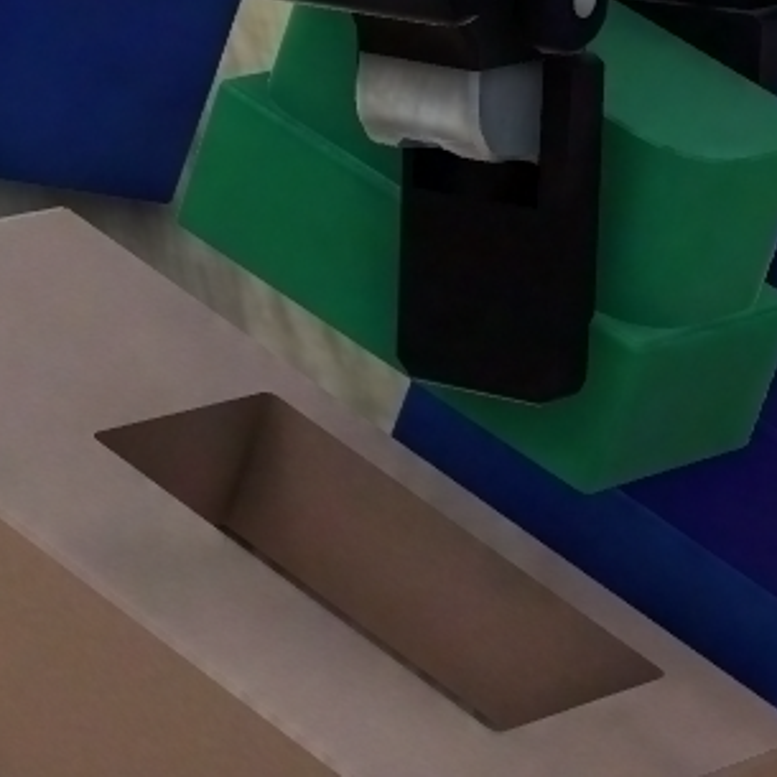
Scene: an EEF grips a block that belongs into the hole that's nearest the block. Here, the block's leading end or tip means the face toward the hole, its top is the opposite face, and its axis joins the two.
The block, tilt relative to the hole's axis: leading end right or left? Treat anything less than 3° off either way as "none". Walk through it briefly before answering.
Leading end at [458, 333]
10 mm back along its center line: [485, 256]
If it were straight, that would be at [487, 256]
The difference has a component of 2.1 px left
At about 8.98 px/mm, that's 2.1 / 8.98 = 0.2 mm
Its top leans asin(0.2 / 10) = 1° that way, so its leading end points right
So: none

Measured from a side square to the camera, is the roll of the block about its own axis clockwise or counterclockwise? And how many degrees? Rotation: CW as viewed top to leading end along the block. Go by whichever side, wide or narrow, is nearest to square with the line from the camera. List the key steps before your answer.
Across its leading end, its midline runs from [258, 201] to [669, 472]
Square to the camera, that would run from [194, 241] to [723, 425]
So it's rolled about 32° clockwise
So: 32° clockwise
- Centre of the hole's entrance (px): [377, 554]
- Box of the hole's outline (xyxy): [87, 390, 670, 734]
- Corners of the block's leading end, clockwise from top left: [169, 220], [344, 183], [751, 447], [584, 498]
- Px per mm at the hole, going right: 8.7
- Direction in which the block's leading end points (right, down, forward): [-0.29, 0.87, 0.39]
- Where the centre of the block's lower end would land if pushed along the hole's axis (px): [374, 554]
